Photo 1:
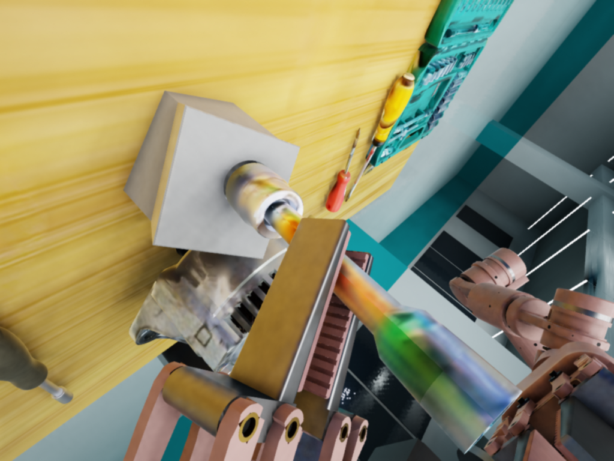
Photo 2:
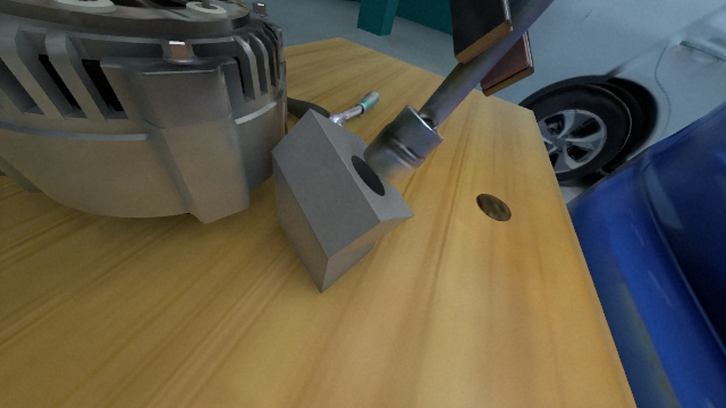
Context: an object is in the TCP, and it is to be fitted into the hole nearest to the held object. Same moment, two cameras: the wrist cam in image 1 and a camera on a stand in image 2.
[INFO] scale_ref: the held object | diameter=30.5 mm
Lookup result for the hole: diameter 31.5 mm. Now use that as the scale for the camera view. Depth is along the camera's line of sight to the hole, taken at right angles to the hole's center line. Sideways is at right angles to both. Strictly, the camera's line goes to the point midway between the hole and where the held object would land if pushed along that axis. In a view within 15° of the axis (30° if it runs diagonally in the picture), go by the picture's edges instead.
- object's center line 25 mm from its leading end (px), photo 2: (411, 137)
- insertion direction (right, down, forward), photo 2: [-0.74, 0.57, 0.37]
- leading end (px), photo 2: (382, 168)
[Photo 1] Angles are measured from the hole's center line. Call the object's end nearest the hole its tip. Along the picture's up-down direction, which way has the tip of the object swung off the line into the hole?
Upward
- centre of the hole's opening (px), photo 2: (368, 175)
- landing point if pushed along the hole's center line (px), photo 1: (246, 184)
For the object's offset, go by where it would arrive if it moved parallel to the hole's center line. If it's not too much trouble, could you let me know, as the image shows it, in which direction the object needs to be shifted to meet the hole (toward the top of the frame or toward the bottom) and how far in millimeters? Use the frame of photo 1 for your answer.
Toward the bottom of the frame, 1.7 mm
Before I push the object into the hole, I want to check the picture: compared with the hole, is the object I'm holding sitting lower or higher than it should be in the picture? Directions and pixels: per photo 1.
higher
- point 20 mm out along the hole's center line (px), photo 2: (394, 154)
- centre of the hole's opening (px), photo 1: (250, 186)
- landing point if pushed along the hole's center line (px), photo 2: (371, 177)
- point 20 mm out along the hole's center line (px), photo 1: (260, 196)
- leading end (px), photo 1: (251, 188)
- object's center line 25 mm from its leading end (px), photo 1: (270, 206)
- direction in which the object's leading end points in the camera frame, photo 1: [-0.53, -0.47, 0.71]
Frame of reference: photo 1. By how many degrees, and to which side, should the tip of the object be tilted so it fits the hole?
6° to the right
